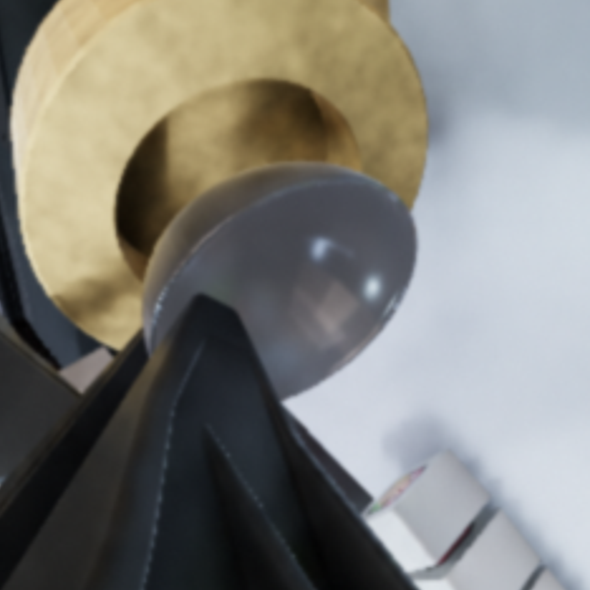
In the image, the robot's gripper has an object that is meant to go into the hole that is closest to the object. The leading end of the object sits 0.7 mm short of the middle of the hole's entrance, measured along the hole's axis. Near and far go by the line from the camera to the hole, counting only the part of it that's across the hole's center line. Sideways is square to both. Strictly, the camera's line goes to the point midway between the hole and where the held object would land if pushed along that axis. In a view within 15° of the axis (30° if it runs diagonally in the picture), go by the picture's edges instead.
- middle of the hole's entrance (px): (245, 208)
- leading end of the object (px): (232, 229)
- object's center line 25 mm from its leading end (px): (290, 306)
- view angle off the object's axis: 42.3 degrees
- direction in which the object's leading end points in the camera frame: [-0.41, -0.61, 0.67]
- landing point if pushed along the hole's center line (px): (231, 227)
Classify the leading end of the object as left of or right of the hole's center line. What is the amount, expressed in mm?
left, 4.6 mm
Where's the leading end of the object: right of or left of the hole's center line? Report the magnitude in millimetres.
left, 4.6 mm
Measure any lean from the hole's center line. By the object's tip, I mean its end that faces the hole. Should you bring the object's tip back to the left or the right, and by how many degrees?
The right, 2.2°
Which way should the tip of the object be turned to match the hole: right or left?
Right
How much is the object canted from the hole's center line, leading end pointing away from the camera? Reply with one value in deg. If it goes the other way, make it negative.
-5.2
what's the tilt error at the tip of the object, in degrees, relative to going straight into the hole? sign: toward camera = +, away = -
+5.2°
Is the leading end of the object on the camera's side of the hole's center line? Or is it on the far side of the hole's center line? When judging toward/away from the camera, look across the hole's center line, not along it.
far side
